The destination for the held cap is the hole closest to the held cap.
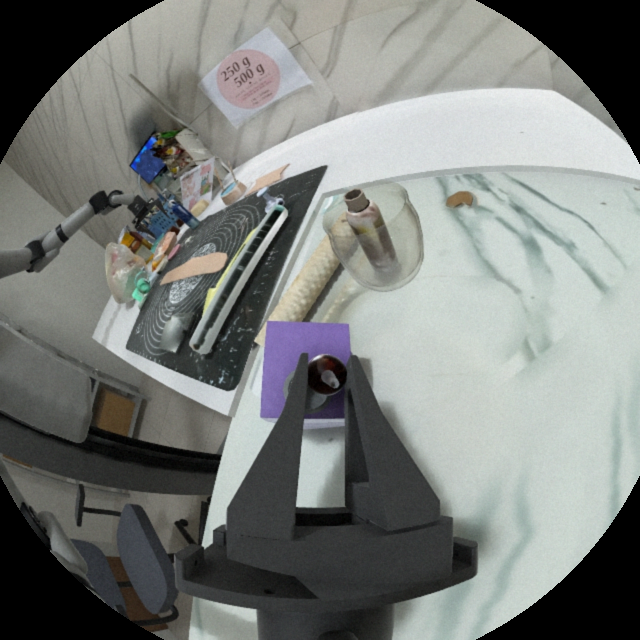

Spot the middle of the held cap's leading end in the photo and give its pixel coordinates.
(324, 372)
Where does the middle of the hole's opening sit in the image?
(308, 389)
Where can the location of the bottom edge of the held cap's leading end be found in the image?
(323, 390)
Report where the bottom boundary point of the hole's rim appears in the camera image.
(307, 409)
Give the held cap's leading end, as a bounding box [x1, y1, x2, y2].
[305, 354, 342, 390]
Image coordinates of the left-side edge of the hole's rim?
(287, 388)
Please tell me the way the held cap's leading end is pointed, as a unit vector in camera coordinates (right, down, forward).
[-0.08, 0.11, 0.99]
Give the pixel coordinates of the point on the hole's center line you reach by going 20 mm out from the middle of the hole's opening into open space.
(310, 381)
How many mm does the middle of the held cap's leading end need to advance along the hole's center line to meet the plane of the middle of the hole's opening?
Unclear when looking along the axis: about 0 to 15 mm. A side view would settle it.
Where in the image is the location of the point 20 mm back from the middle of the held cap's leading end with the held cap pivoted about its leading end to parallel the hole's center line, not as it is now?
(328, 361)
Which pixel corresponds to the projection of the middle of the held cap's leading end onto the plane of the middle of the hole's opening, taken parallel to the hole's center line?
(322, 375)
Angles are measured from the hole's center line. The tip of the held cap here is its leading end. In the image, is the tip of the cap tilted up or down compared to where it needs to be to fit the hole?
up
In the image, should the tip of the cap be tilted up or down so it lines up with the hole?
down
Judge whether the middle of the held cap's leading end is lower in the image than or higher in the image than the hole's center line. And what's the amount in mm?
8.6 mm higher
